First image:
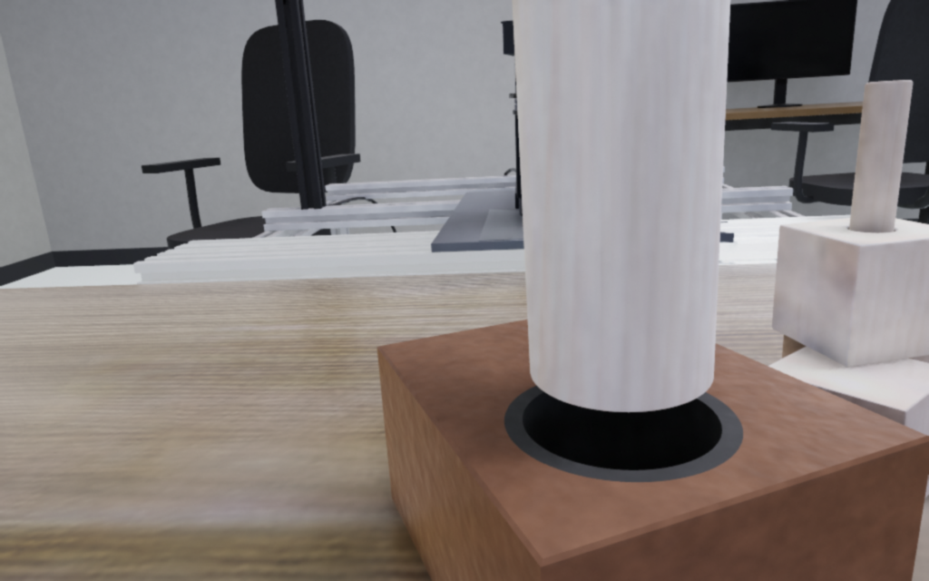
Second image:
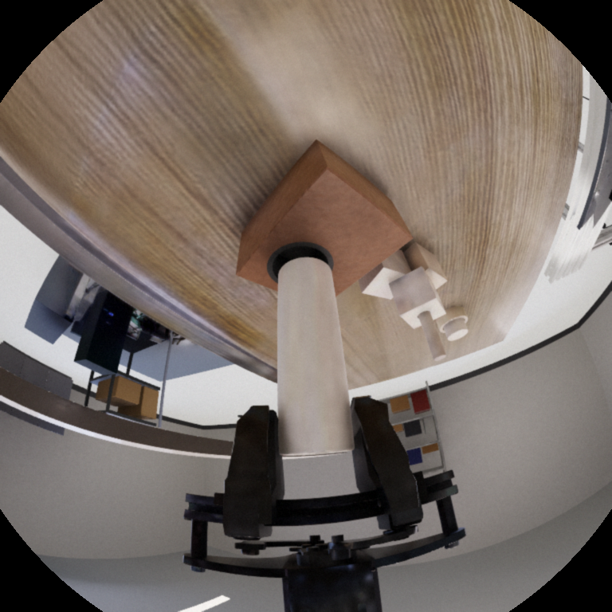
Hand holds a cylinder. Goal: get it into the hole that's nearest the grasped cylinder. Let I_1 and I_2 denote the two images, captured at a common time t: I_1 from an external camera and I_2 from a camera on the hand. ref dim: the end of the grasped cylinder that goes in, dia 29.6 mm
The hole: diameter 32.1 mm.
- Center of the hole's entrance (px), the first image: (618, 418)
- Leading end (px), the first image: (619, 370)
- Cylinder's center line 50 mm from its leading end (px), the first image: (619, 52)
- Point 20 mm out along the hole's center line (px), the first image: (619, 303)
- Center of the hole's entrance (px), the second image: (300, 267)
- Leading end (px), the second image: (305, 276)
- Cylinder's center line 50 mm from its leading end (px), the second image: (311, 361)
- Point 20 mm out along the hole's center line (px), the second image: (303, 294)
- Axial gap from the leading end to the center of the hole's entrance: 7.7 mm
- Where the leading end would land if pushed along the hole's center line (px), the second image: (304, 266)
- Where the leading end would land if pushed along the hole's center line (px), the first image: (618, 412)
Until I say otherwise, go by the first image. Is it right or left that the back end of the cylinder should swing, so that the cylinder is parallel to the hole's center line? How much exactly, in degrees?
0°
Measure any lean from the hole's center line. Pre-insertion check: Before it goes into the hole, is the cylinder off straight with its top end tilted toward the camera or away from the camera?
Its top end is tilted 2° toward the camera.
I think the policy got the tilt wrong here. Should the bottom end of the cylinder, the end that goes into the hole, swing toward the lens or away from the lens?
toward
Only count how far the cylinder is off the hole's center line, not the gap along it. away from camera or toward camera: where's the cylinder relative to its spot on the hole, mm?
away from camera, 2.1 mm
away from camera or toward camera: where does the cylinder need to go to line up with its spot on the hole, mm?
toward camera, 2.1 mm
